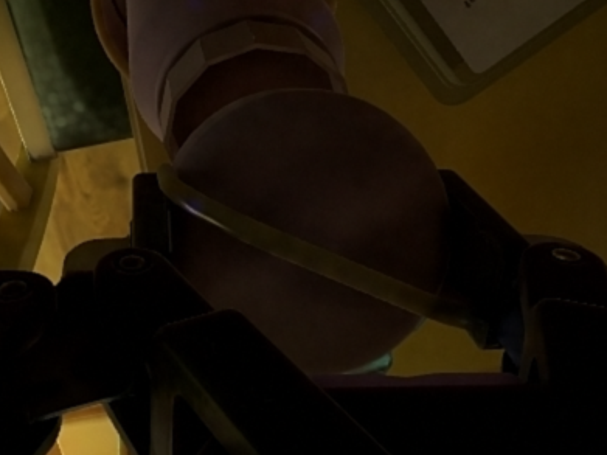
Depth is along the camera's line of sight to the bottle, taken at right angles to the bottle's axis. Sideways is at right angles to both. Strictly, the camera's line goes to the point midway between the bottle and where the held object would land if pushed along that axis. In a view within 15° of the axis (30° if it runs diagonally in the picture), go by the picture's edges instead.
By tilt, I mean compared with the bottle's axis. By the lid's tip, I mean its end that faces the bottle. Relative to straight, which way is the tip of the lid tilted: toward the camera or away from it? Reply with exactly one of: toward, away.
away
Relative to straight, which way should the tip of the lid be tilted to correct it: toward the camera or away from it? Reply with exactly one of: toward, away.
toward
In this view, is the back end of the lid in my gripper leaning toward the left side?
No
